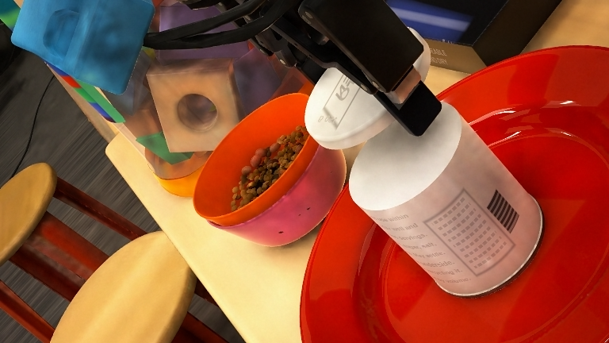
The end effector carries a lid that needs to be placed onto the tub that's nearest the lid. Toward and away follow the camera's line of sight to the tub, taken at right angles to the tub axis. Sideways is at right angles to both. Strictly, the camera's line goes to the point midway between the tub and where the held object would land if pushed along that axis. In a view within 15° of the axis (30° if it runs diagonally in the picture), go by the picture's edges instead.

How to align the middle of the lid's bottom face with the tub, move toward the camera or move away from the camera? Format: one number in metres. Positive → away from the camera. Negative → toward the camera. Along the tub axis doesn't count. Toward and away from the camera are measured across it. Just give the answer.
-0.022
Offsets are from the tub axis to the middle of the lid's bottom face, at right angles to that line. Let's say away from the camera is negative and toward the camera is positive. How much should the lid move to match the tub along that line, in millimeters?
+22 mm
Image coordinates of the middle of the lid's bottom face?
(370, 91)
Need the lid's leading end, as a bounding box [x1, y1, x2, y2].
[313, 34, 431, 150]
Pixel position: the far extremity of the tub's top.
(378, 127)
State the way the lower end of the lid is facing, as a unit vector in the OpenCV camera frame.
[0.64, 0.58, 0.50]
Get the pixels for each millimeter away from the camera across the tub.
1.0
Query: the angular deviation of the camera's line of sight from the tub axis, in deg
57°
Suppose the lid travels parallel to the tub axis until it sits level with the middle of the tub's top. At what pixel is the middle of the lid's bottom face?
(401, 125)
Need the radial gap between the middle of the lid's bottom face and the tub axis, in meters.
0.025 m
